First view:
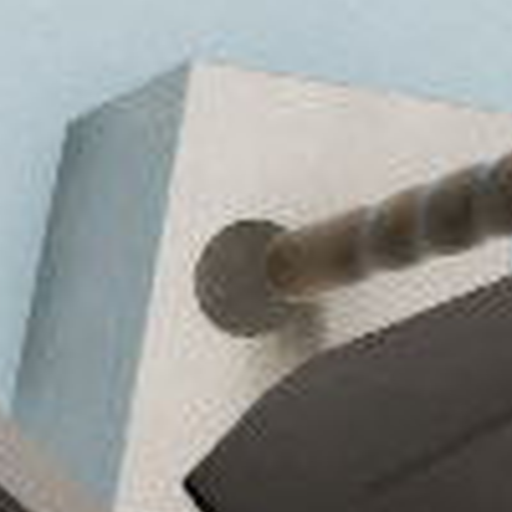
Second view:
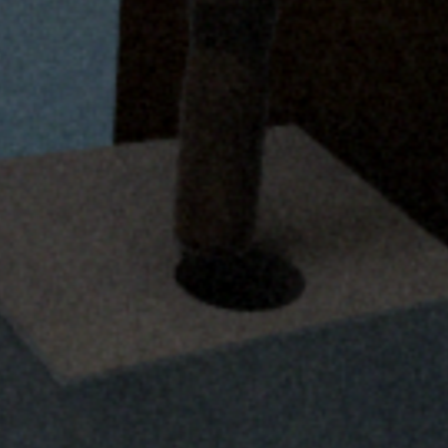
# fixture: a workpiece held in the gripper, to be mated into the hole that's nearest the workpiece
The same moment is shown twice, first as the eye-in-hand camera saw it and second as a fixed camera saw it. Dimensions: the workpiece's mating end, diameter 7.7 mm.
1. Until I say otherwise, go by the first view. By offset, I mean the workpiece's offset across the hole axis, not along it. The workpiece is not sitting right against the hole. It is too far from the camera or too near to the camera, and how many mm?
Too far from the camera, by 3.6 mm.
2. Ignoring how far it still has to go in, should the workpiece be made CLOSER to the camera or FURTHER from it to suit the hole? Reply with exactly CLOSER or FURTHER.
CLOSER
